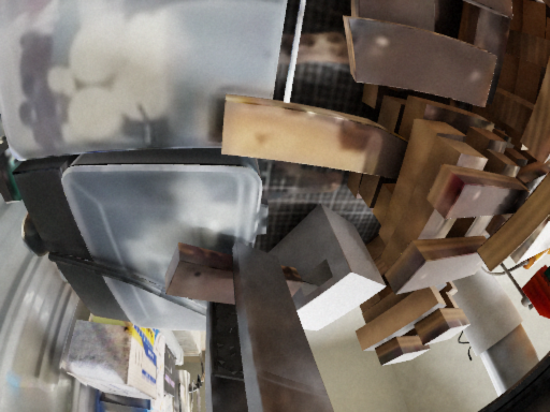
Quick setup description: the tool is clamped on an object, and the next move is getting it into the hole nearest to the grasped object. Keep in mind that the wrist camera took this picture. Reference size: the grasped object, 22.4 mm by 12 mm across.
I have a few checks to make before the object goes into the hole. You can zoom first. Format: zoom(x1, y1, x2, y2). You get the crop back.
zoom(180, 120, 420, 360)
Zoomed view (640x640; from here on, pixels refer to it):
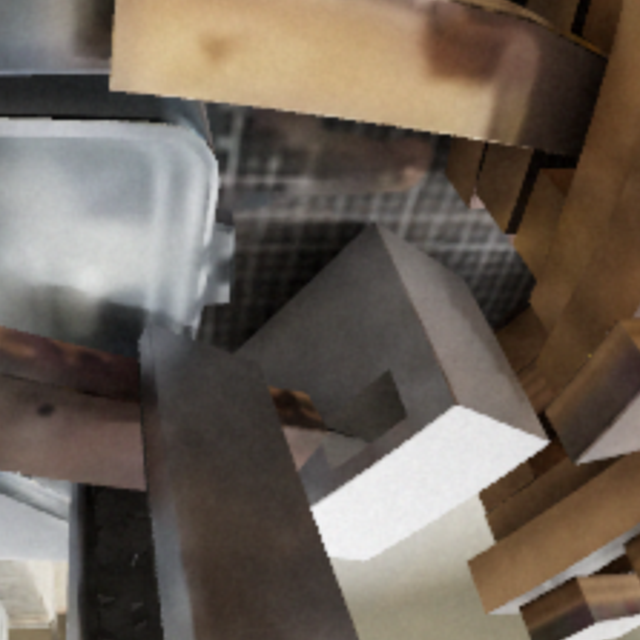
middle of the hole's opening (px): (359, 421)
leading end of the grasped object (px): (290, 448)
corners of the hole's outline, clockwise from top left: (317, 425), (389, 368), (407, 416), (330, 472)
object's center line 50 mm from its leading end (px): (68, 414)
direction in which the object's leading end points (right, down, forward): [0.79, 0.29, 0.54]

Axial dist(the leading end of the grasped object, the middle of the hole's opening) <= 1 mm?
no
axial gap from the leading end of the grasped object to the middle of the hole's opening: 13.7 mm
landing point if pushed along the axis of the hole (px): (334, 460)

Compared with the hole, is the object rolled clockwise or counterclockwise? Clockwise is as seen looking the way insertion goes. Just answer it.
counterclockwise

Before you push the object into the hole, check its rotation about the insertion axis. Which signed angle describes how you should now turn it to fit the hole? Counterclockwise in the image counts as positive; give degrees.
-11°

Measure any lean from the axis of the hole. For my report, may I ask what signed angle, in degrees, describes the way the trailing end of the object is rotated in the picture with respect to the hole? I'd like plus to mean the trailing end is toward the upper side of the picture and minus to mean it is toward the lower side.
-8°

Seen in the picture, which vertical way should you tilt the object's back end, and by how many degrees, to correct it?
Up, 8°

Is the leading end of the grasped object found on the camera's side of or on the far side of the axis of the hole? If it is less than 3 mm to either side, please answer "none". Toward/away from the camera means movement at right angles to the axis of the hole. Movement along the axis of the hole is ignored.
far side

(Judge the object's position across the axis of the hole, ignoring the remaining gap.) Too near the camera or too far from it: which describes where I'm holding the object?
Too far from it.
